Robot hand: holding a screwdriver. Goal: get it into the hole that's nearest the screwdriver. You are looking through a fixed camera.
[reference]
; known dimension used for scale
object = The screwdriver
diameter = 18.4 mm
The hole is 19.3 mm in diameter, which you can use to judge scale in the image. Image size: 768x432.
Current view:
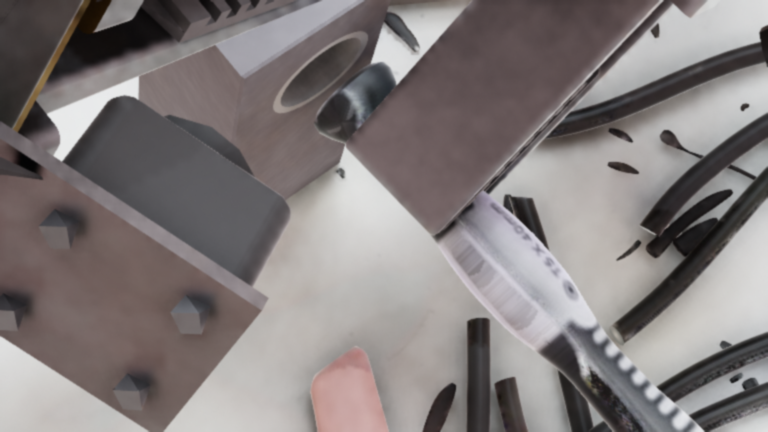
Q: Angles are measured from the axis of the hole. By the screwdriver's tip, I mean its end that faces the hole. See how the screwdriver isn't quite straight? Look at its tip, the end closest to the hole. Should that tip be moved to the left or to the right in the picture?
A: Right

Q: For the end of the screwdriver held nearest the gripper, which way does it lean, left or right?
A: right

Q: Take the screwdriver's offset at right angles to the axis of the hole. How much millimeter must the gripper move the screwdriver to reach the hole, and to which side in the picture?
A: 1 mm to the left

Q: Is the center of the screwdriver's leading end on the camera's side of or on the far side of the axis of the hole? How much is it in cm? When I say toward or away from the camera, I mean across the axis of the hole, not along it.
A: far side, 0.3 cm

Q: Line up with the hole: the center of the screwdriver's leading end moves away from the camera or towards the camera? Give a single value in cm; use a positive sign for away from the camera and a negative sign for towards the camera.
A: -0.3

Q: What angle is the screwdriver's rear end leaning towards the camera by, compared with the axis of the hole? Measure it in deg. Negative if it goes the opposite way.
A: -6

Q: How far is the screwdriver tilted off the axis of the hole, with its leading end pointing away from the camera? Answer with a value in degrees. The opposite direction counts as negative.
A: -6

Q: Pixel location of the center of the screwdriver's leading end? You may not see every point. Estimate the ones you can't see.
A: (344, 89)

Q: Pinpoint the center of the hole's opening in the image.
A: (320, 72)

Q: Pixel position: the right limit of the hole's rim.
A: (360, 39)

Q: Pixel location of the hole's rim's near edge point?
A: (311, 61)

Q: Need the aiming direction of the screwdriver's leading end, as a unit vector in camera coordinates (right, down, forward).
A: [-0.67, -0.73, 0.10]

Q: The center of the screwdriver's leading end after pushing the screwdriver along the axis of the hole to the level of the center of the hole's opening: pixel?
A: (329, 71)

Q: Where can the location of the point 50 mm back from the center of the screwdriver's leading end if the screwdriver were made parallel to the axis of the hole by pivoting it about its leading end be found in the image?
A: (512, 289)

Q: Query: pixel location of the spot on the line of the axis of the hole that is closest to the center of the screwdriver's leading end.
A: (336, 91)
